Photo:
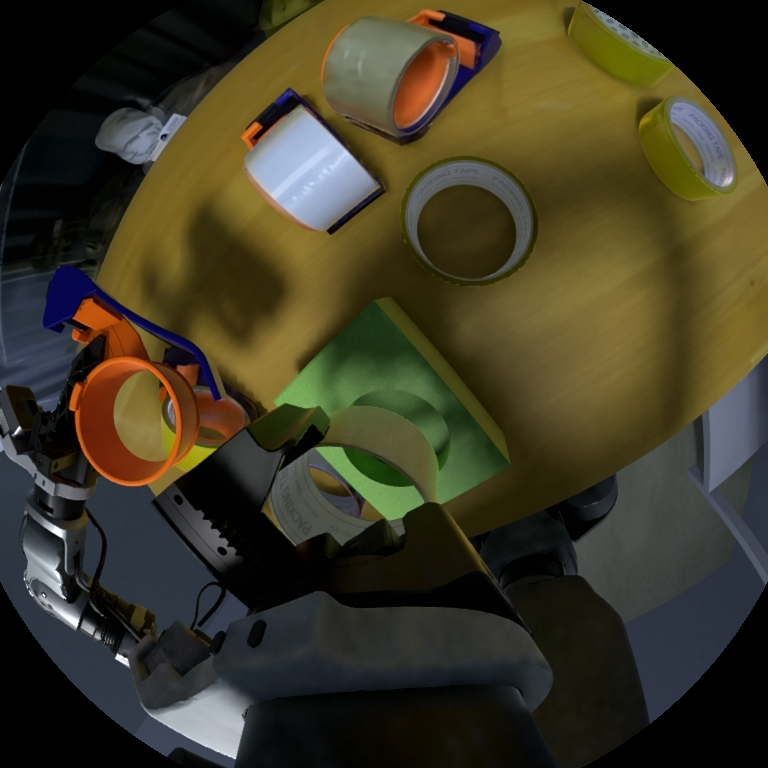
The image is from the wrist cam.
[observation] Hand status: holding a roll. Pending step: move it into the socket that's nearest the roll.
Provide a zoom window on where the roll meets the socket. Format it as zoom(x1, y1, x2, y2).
zoom(250, 280, 500, 530)
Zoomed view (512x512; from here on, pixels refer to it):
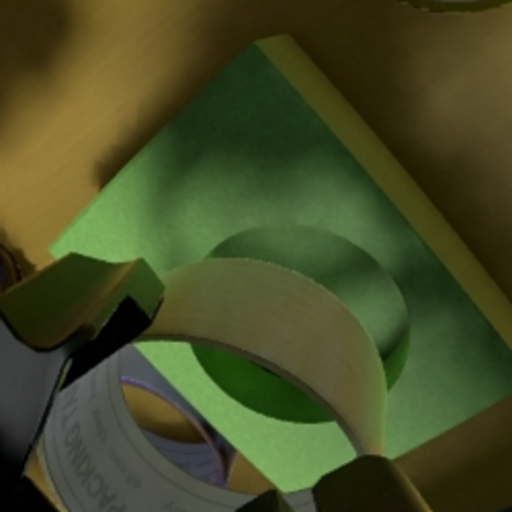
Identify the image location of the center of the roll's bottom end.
(243, 391)
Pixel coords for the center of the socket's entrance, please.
(293, 332)
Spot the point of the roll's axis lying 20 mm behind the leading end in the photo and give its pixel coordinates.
(224, 431)
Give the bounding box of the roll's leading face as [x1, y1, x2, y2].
[112, 258, 385, 499]
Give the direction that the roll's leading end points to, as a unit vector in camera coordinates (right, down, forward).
[0.19, -0.25, 0.95]
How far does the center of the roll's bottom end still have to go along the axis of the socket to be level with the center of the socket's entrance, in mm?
47.6 mm
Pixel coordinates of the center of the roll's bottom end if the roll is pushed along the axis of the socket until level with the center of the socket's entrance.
(280, 312)
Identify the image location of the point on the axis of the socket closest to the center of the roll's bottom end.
(258, 415)
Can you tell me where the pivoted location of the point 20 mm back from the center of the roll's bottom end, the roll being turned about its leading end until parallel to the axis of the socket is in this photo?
(221, 435)
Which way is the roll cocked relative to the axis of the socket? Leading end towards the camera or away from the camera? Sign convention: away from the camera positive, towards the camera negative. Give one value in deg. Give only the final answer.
5
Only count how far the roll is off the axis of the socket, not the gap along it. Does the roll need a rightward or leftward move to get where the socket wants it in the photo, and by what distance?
Rightward, 6.8 mm
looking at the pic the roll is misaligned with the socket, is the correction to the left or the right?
to the right
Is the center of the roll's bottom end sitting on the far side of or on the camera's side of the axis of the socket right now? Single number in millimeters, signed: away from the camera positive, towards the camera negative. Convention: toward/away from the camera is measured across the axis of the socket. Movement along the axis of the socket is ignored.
-5.7
